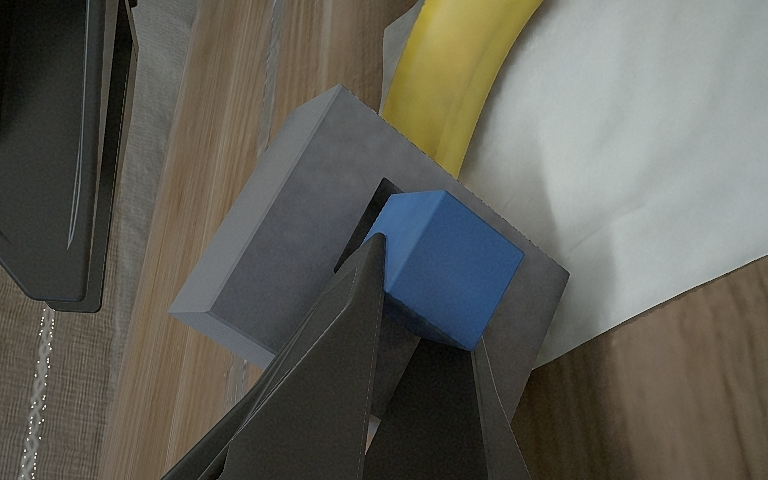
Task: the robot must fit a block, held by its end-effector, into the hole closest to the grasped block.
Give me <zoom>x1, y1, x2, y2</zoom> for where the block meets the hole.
<zoom>270, 130, 560, 420</zoom>
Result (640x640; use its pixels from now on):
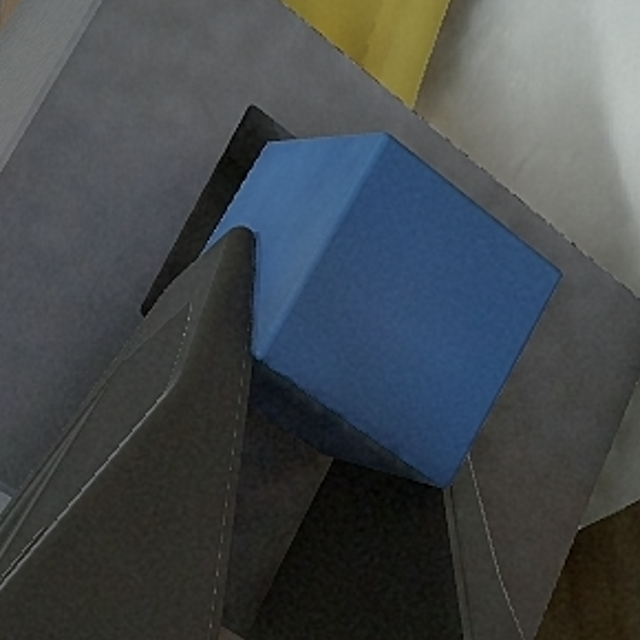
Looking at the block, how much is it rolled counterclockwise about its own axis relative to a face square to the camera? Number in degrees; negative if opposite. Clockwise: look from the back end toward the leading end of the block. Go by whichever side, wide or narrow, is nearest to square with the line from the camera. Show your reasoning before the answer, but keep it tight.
Across its leading end, its midline runs from (238, 399) to (351, 203)
Square to the camera, that would run from (284, 415) to (308, 185)
So it's rolled about 27° clockwise
Final answer: -27
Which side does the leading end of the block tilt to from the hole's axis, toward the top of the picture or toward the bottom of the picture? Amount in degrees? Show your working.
Leading end at (296, 300)
20 mm back along its center line: (389, 309)
If it were straight, that would be at (403, 288)
The difference has a component of 19.3 px toward the bottom of the picture
At about 9.97 px/mm, that's 19.3 / 9.97 = 1.9 mm
Its back end leans asin(1.9 / 20) = 5° that way, so its leading end points toward the top of the picture
Final answer: up, 5°
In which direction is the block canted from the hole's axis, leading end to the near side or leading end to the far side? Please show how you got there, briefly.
If it were straight, the block would be seen about 33° from end-on
It's seen about 28° from end-on
Its back end leans 33 - 28 = 5° to the near side, so its leading end points to the far side
Final answer: far side
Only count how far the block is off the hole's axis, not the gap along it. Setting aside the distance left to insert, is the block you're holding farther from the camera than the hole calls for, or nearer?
Nearer
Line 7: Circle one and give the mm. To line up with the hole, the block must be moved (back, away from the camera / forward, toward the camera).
Back, away from the camera, 0.9 mm
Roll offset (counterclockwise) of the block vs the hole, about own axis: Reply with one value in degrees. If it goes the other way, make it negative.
0
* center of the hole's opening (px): (288, 273)
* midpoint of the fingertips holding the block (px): (315, 334)
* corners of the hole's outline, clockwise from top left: (250, 101), (423, 238), (326, 443), (137, 312)
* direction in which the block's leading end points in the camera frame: [-0.44, -0.02, 0.90]
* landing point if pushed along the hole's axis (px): (285, 301)
